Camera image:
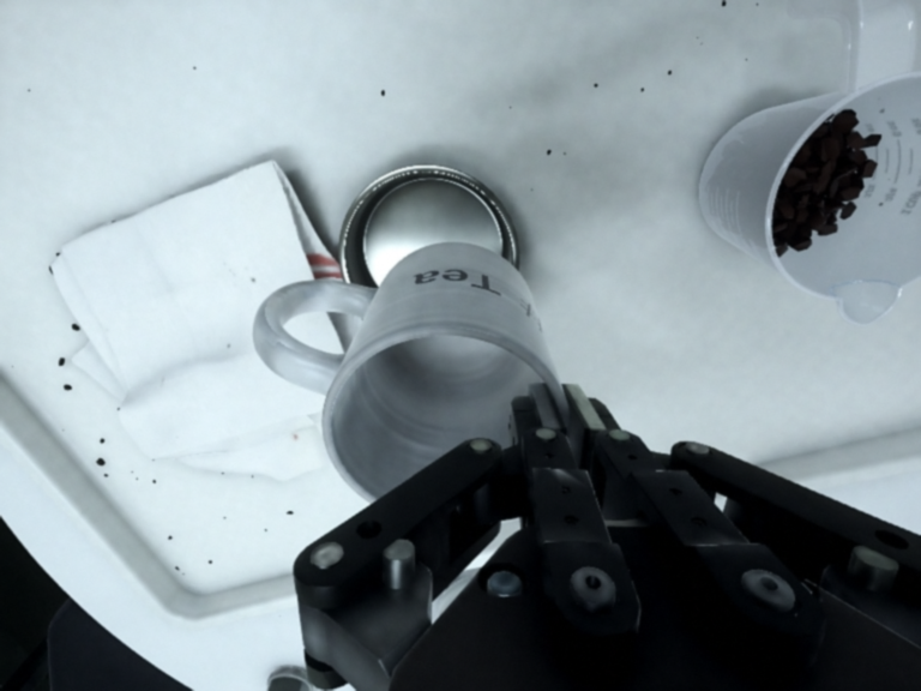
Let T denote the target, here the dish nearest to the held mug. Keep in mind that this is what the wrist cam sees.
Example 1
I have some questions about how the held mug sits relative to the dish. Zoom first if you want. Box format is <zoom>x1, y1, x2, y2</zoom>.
<zoom>260, 50, 690, 480</zoom>
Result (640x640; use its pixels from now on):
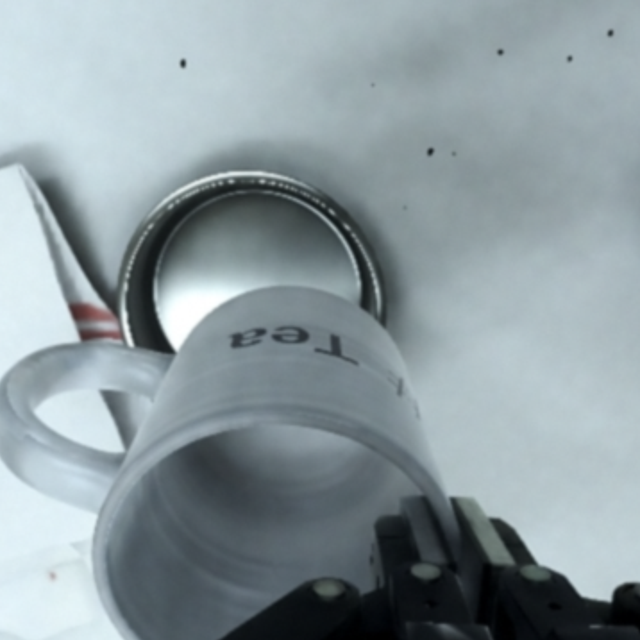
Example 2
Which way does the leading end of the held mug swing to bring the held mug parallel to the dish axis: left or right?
right
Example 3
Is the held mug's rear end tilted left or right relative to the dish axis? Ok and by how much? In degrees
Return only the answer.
2° right
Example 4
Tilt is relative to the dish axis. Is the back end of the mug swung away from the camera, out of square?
Yes
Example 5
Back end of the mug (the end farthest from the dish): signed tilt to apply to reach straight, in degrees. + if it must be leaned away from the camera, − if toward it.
-3°
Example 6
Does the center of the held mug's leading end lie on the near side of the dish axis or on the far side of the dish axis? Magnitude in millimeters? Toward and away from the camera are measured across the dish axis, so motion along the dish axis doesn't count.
19 mm to the far side
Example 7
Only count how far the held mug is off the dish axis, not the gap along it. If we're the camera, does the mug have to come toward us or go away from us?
toward us
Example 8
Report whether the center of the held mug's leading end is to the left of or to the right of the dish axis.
right
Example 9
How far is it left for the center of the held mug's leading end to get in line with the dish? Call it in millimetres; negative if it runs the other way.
20
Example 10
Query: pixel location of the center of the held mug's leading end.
(289, 401)
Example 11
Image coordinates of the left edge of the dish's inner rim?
(127, 284)
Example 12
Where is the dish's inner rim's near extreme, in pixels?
(279, 186)
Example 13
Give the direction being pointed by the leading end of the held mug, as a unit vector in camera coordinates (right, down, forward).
[0.02, -0.46, 0.89]
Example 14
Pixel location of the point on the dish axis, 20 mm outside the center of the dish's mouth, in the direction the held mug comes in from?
(245, 330)
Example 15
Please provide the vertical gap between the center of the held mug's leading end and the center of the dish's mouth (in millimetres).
26
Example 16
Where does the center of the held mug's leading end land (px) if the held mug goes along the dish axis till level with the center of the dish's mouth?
(292, 376)
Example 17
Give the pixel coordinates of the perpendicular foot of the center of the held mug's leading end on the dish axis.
(243, 335)
